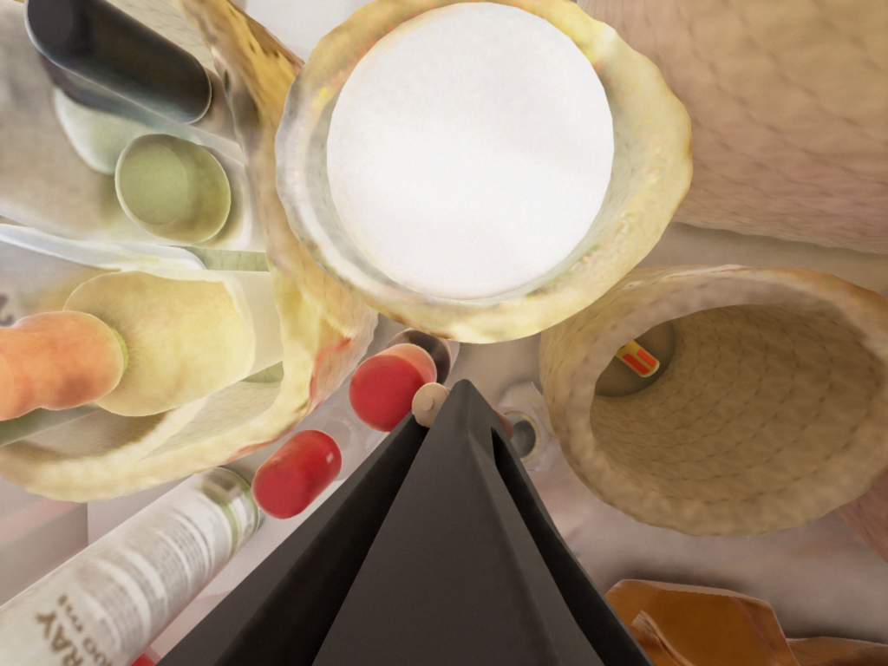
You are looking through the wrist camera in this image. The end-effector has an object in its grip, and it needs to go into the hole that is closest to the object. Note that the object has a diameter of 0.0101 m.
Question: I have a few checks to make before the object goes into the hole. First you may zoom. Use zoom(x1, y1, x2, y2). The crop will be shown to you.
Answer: zoom(470, 400, 570, 500)
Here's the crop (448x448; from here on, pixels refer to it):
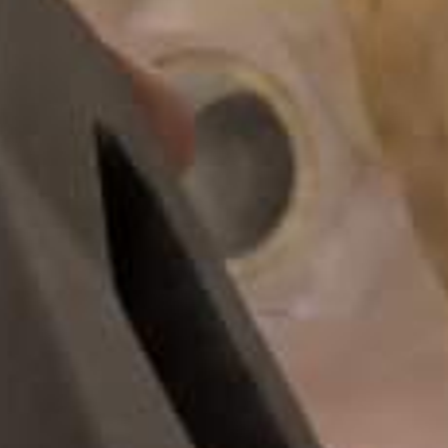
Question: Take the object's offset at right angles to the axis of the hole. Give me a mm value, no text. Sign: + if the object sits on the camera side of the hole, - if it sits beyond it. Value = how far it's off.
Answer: -2
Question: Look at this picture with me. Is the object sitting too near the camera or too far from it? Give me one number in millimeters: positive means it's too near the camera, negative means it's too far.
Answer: -2 mm
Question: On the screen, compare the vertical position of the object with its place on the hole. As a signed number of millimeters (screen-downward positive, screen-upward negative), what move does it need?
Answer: +1 mm
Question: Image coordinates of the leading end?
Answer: (132, 133)
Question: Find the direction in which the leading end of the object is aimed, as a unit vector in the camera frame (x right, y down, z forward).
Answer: [0.50, 0.37, 0.78]
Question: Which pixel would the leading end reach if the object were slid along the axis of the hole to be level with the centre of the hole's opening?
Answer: (185, 147)
